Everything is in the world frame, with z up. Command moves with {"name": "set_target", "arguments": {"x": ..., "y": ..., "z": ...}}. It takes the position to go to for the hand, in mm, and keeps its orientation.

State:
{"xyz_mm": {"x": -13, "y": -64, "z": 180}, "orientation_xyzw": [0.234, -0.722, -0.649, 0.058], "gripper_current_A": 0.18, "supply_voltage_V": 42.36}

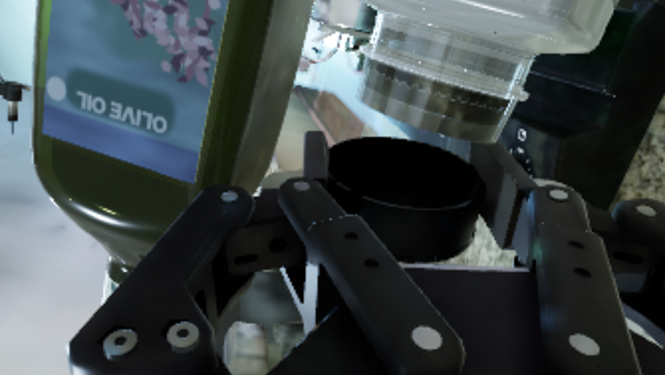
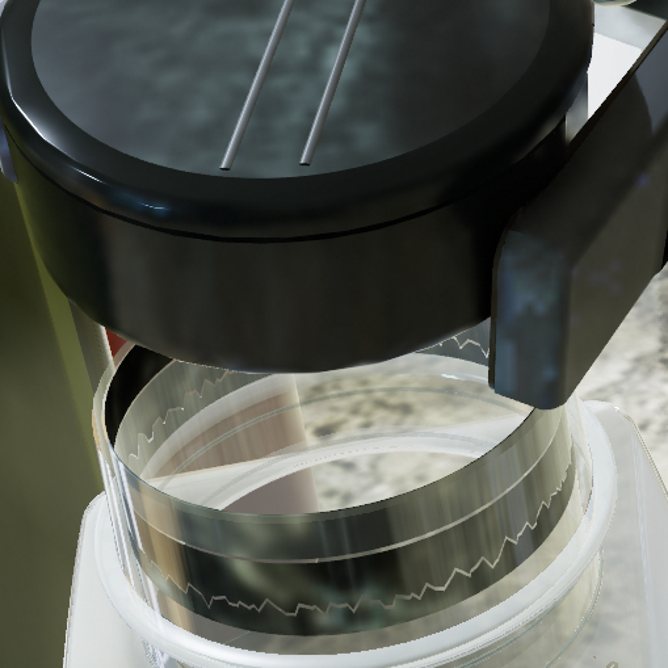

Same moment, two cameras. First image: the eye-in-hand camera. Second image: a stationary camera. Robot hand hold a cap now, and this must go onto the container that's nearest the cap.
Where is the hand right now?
{"x": -13, "y": -64, "z": 180}

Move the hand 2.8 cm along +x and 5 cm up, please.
{"name": "set_target", "arguments": {"x": 15, "y": -64, "z": 230}}
